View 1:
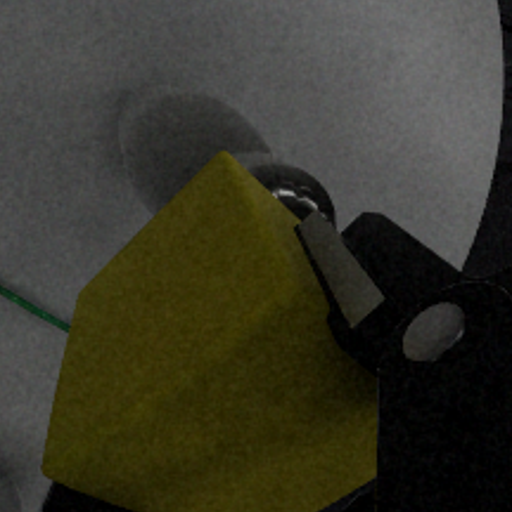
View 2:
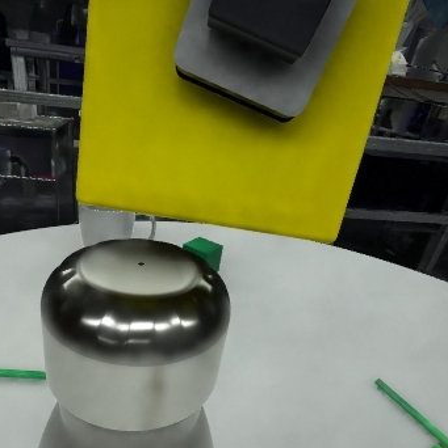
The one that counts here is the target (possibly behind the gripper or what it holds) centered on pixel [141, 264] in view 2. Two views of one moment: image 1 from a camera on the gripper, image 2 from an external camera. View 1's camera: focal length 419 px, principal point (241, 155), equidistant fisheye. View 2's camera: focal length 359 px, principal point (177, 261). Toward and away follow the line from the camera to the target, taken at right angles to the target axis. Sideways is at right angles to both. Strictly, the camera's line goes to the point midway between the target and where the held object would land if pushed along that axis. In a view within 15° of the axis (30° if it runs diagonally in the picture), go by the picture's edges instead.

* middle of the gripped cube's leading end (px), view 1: (221, 286)
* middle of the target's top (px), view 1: (281, 247)
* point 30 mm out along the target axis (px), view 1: (338, 301)
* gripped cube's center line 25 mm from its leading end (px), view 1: (240, 358)
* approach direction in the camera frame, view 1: [-0.32, -0.20, 0.93]
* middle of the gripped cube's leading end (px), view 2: (201, 204)
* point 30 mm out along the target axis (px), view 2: (151, 120)
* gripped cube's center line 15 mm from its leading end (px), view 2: (212, 141)
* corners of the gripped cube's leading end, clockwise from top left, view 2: (72, 204), (121, 179), (276, 204), (337, 246)
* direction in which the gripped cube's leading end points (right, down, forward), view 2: [-0.15, 0.94, 0.31]
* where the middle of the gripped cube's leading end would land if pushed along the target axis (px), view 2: (196, 241)
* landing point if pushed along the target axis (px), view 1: (210, 268)

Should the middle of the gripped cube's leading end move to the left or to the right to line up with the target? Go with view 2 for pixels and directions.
left

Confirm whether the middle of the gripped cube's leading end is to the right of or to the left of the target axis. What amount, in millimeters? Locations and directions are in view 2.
12.4 mm right

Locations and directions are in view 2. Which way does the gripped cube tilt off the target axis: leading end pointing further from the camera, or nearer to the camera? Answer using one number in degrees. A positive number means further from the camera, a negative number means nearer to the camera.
-9

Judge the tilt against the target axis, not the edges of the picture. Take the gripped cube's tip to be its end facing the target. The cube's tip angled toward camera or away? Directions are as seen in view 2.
toward

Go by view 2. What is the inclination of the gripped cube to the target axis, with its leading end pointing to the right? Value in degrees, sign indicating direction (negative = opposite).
-2

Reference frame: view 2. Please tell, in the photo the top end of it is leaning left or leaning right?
right

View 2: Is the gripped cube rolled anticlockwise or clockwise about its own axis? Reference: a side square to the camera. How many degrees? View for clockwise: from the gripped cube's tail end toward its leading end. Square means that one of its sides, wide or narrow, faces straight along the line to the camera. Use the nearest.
3 deg anticlockwise

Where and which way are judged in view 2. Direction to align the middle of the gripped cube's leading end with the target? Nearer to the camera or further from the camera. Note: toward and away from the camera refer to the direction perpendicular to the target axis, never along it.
nearer
